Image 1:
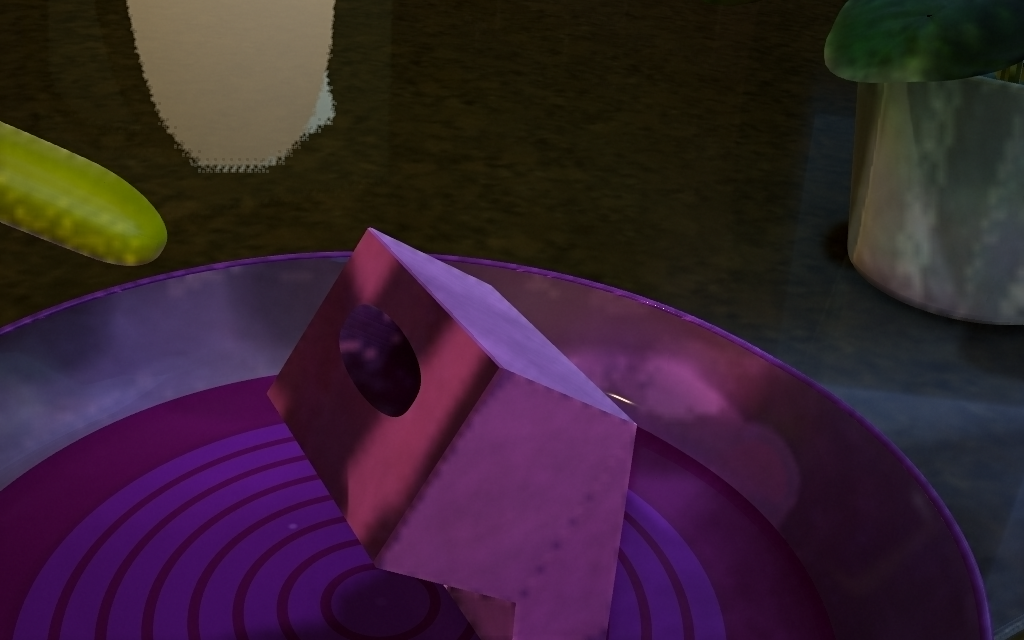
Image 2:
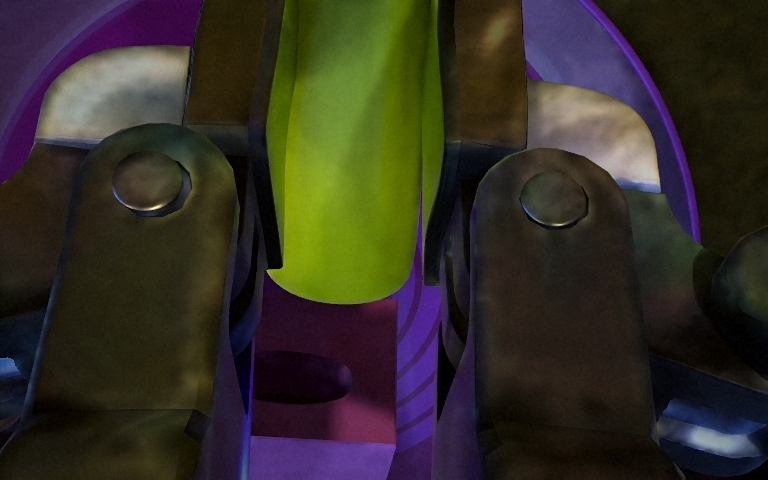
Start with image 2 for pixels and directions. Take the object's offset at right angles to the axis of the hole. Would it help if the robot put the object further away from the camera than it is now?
Yes

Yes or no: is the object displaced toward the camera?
Yes

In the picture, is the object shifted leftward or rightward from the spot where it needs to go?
It's shifted rightward.

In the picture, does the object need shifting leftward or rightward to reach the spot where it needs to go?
It needs shifting leftward.
